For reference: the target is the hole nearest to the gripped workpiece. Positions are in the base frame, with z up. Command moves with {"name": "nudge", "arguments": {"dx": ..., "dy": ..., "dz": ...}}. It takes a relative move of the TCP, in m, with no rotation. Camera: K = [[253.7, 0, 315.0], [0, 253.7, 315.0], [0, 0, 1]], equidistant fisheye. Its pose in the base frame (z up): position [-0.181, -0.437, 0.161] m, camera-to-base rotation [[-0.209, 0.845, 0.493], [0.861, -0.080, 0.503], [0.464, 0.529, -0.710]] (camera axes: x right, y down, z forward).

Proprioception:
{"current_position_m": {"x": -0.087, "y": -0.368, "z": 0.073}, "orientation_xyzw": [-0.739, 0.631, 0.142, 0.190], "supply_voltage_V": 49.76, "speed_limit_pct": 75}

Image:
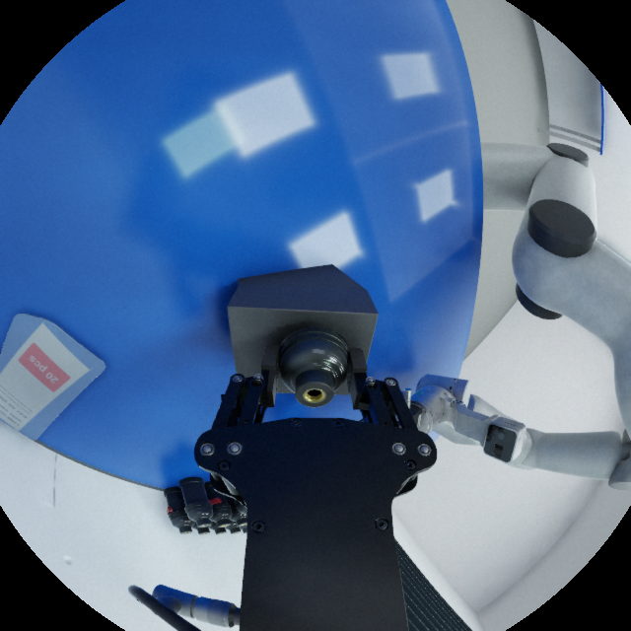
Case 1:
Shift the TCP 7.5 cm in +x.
{"name": "nudge", "arguments": {"dx": 0.075, "dy": 0.000, "dz": 0.000}}
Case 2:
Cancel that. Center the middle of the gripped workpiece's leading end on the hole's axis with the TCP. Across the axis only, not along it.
{"name": "nudge", "arguments": {"dx": 0.007, "dy": 0.002, "dz": 0.001}}
